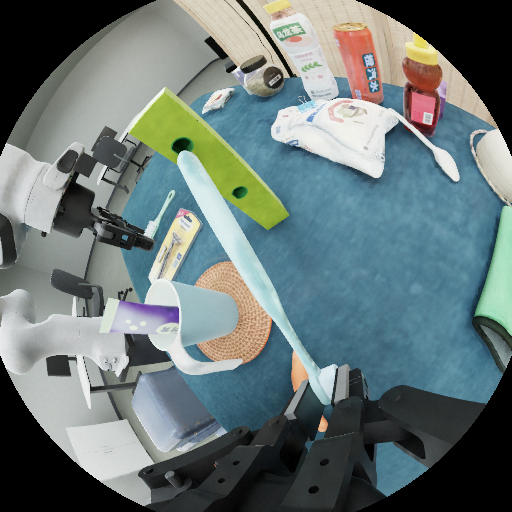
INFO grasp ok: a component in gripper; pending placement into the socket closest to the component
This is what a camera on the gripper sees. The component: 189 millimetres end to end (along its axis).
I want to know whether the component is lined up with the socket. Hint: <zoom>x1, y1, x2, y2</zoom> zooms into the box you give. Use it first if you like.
<zoom>140, 120, 240, 220</zoom>
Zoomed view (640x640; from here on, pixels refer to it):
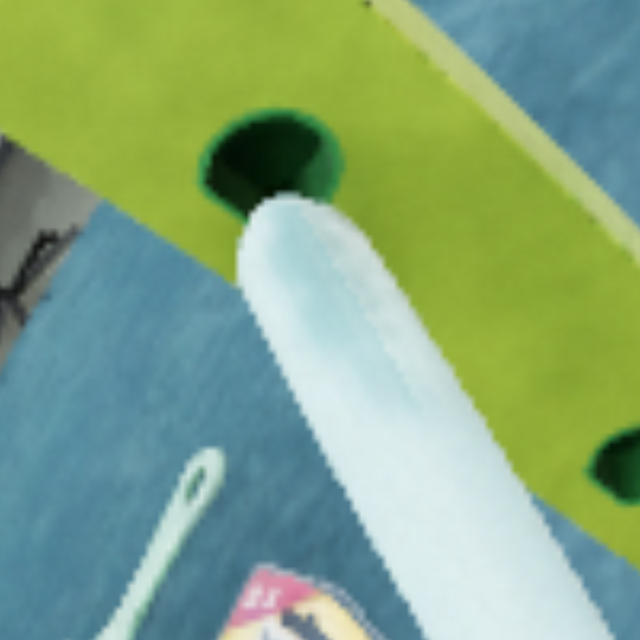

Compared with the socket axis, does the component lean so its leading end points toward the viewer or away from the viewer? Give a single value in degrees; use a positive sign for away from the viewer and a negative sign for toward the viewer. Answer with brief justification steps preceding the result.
Leading end at x=276, y=219
50 mm back along its center line: x=469, y=556
If it were straight, that would be at x=333, y=503
The difference has a component of 108.0 px away from the viewer
At about 8.34 px/mm, that's 108.0 / 8.34 = 12.9 mm
Its rear end leans asin(12.9 / 50) = 15° that way, so its leading end points toward the viewer
Answer: -15

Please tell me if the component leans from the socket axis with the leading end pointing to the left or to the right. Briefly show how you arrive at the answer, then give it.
Leading end at x=276, y=219
50 mm back along its center line: x=469, y=556
If it were straight, that would be at x=333, y=503
The difference has a component of 127.4 px to the right
At about 11.62 px/mm, that's 127.4 / 11.62 = 11.0 mm
Its rear end leans asin(11.0 / 50) = 13° that way, so its leading end points to the left
Answer: left

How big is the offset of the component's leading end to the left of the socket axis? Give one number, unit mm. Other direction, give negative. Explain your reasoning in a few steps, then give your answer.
Leading end at x=276, y=219, socket at x=269, y=174
Gap along the axis ≈ 11.4 mm
Pushed straight in, it lands at x=269, y=177
Its miss has a component of 1.2 px to the left
Scale that way ≈ 8.55 px/mm
Offset = 1.2 / 8.55 = 0.1 mm
Answer: +0.1
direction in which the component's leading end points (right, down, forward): [-0.52, -0.85, 0.13]
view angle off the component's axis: 45°
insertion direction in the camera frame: [-0.36, -0.83, 0.43]
